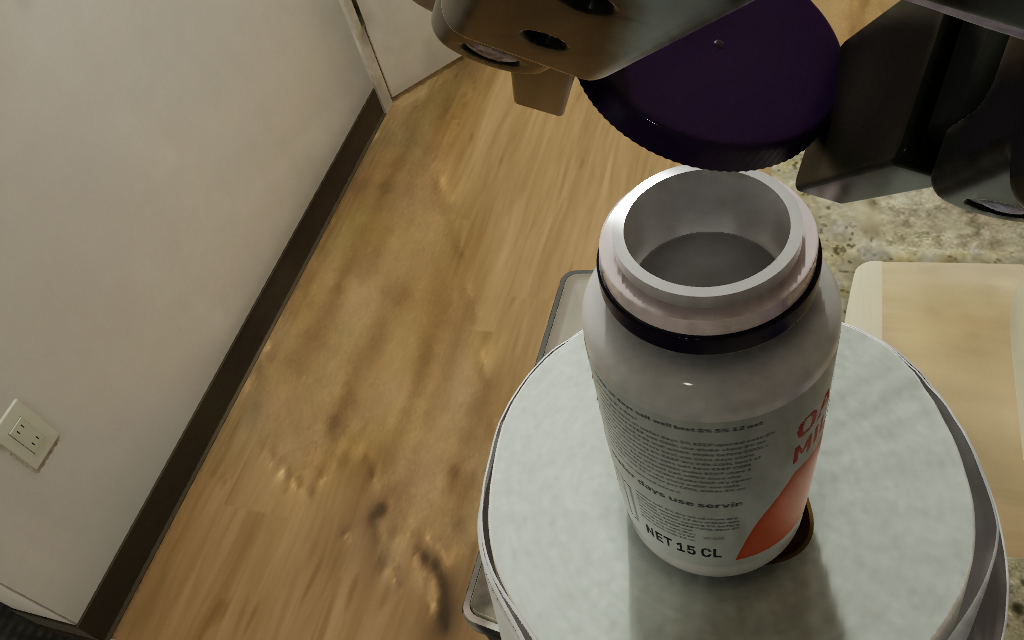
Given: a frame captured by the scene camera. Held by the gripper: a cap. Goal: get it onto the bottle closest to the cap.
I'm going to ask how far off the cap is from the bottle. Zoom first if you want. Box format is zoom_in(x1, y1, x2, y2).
zoom_in(440, 0, 980, 540)
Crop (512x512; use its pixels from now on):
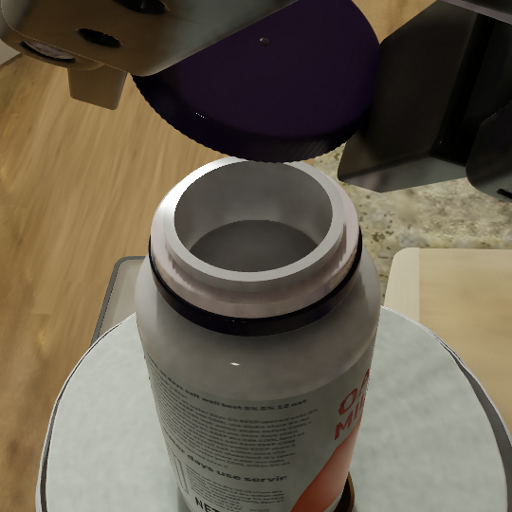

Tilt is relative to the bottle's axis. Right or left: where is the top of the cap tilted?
right

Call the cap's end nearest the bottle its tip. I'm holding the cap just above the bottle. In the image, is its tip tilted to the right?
No

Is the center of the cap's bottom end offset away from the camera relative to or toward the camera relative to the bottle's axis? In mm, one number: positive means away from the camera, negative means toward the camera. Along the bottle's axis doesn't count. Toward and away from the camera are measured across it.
-0.1

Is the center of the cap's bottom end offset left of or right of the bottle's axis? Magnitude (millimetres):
right, 0.2 mm

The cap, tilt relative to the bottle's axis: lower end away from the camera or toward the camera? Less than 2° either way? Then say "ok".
away

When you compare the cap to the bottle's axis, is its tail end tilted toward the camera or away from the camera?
toward

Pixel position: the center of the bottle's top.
[251, 212]

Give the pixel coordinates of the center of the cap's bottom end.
[248, 61]

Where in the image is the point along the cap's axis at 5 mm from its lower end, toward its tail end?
[260, 35]

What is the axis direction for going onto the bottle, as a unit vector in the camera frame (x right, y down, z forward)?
[0.20, 0.60, 0.77]

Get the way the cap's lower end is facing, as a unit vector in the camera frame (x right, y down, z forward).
[-0.14, 0.46, 0.88]

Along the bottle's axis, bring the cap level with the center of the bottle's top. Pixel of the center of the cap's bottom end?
[252, 212]

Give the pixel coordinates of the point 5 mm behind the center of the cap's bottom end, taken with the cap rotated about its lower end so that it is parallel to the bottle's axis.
[247, 32]

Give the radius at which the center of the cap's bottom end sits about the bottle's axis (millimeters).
0.2 mm
